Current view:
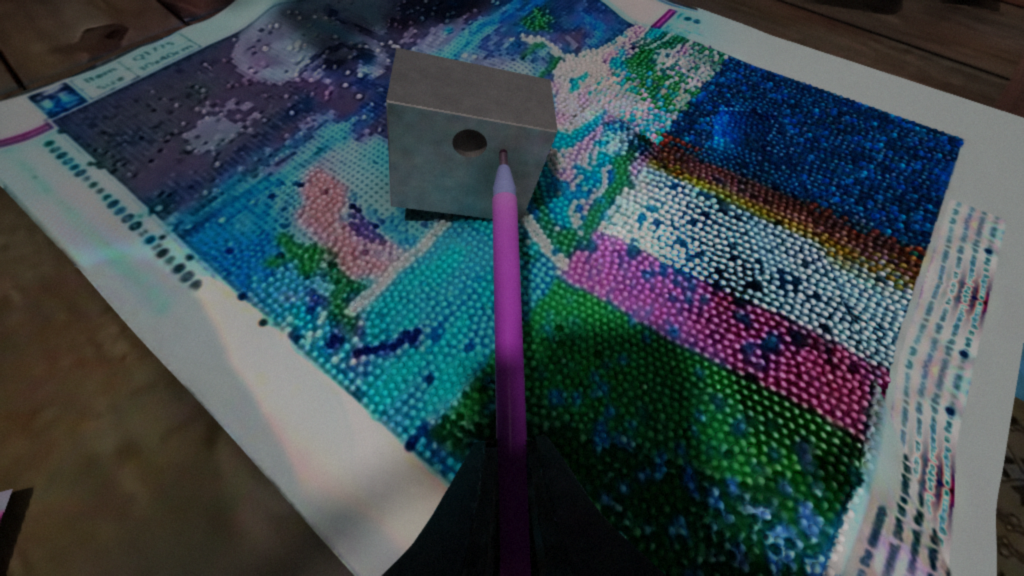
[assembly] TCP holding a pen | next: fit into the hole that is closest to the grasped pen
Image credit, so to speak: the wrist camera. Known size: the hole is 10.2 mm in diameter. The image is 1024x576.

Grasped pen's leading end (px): (503, 151)
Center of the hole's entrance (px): (469, 143)
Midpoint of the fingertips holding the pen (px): (512, 461)
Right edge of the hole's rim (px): (486, 144)
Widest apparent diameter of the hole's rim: 35 px
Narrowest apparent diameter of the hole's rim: 28 px
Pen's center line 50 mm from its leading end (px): (507, 310)
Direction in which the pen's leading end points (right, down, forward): [-0.03, -0.95, 0.33]
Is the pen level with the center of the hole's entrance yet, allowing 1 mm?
Yes
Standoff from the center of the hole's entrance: 0.5 mm
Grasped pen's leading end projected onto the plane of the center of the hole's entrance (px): (503, 150)
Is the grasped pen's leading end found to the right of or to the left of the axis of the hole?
Right
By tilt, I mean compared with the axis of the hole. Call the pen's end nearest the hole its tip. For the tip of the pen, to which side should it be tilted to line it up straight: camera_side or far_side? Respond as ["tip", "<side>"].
["tip", "far_side"]
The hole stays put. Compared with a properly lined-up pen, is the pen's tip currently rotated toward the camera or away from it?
The tip is rotated 10.9° toward the camera.
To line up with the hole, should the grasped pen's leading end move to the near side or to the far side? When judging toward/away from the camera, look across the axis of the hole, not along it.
Near side
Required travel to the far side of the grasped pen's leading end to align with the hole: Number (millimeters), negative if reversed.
-2.2
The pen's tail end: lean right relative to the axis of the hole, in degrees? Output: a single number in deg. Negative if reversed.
0.3
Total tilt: 10.9°
